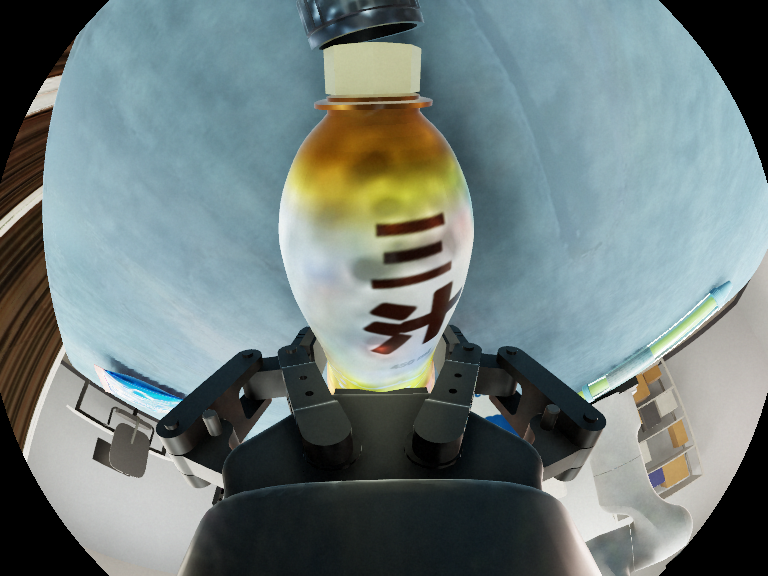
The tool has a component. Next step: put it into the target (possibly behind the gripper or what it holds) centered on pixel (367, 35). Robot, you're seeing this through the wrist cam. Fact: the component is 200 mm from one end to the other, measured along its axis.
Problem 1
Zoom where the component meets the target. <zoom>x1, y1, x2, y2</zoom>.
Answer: <zoom>160, 0, 520, 360</zoom>
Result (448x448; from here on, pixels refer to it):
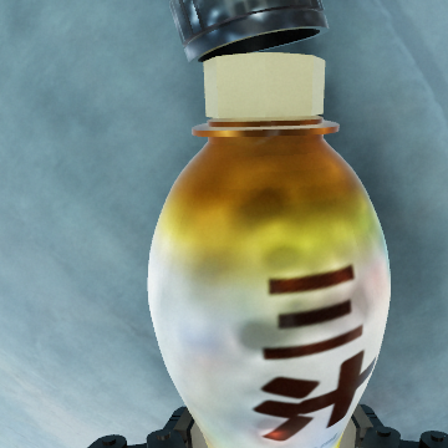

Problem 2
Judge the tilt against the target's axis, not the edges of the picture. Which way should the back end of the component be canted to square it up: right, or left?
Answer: It should be canted right.

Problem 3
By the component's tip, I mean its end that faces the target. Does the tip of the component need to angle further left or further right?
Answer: Further left
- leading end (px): x=264, y=57
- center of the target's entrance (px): x=258, y=44
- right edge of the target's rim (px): x=320, y=32
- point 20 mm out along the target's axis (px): x=281, y=123
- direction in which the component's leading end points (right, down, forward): [0.00, -0.71, -0.70]
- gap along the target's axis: 3.8 mm
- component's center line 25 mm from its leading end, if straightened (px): x=292, y=159
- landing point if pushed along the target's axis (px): x=259, y=42
